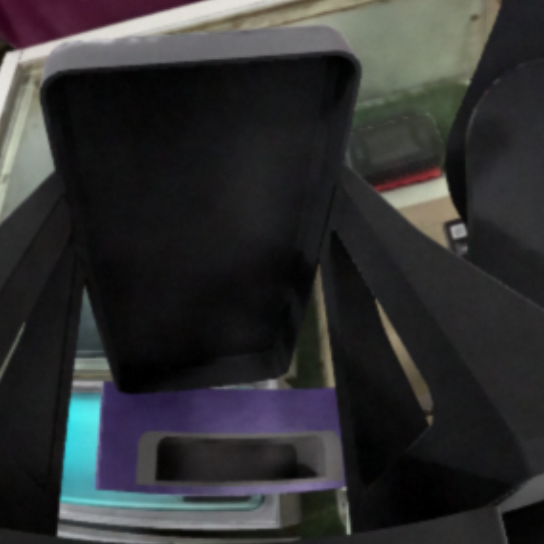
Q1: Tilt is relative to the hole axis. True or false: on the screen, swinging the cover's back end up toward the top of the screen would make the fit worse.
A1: True
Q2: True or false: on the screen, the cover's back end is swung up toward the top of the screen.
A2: True
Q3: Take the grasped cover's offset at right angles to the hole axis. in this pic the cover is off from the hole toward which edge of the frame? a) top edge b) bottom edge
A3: a
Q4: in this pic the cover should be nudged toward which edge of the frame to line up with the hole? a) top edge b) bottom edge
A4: b
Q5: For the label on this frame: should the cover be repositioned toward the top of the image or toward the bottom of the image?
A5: Bottom
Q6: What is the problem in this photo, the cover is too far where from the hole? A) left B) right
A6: A
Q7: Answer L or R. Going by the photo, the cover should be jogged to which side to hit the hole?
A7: R
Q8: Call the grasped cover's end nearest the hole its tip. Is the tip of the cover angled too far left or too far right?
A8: Too far right
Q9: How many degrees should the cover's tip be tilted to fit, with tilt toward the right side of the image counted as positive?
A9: -10°
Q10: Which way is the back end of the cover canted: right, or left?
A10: It's canted left.
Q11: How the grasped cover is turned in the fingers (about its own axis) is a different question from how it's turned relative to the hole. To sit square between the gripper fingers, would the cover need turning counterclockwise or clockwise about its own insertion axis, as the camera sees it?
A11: Clockwise
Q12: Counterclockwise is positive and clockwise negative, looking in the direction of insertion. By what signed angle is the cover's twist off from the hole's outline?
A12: +6°
